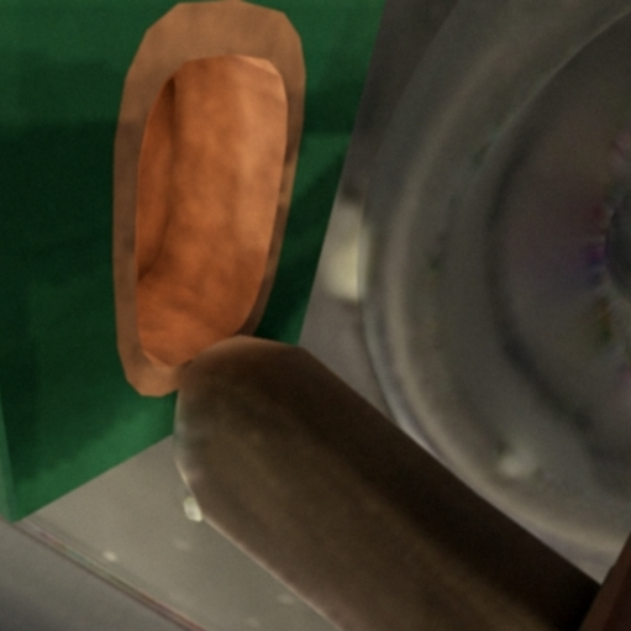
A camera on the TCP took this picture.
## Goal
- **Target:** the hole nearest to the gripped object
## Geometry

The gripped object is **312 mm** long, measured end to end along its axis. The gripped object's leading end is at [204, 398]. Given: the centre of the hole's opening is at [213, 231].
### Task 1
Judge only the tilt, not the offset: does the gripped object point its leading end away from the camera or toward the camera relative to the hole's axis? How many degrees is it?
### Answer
away, 0.2°
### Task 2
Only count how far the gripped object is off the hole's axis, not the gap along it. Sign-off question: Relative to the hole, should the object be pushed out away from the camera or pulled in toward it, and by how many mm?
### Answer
In toward the camera, 13.8 mm
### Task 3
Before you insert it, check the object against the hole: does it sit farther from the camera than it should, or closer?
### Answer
Farther
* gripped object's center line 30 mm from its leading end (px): [399, 559]
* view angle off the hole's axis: 53.7°
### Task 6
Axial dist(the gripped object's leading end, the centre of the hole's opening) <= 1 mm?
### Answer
yes
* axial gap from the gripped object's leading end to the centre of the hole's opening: 0.3 mm
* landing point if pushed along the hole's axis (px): [202, 396]
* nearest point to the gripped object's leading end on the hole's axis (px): [216, 232]
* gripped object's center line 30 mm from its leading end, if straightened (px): [413, 540]
